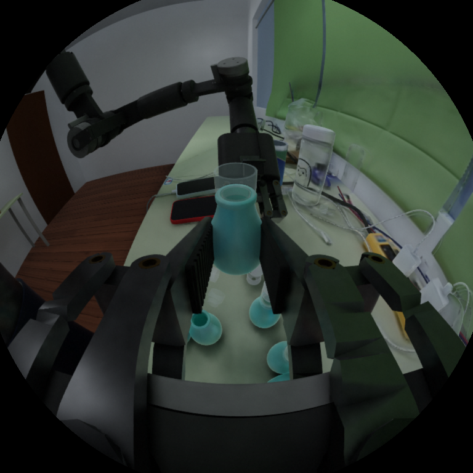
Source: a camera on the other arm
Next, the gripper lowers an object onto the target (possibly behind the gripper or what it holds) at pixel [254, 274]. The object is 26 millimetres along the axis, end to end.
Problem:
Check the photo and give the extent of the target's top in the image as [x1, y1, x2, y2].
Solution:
[247, 269, 261, 280]

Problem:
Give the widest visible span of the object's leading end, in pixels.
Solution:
15 px

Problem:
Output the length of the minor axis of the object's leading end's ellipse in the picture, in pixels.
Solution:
12 px

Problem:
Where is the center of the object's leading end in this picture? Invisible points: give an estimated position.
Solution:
(256, 270)

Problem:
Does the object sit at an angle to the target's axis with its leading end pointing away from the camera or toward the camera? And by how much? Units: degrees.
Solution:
Hard to tell from this view: somewhere between 7° toward and 23° away. A closer look or another angle would help.

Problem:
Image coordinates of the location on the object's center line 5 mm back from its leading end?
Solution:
(256, 268)

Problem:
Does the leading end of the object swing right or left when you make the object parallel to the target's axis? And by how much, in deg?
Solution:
Hard to tell from this view: somewhere between 30° left and 0°. A closer look or another angle would help.

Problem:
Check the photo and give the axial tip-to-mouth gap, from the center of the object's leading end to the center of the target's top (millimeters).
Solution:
10.5 mm

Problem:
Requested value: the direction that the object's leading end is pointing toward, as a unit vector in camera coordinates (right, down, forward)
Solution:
[0.07, 0.73, 0.68]

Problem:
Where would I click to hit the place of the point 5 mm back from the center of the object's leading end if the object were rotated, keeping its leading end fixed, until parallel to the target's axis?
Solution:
(256, 268)

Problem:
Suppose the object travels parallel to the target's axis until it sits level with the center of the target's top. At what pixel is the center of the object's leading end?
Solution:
(255, 275)
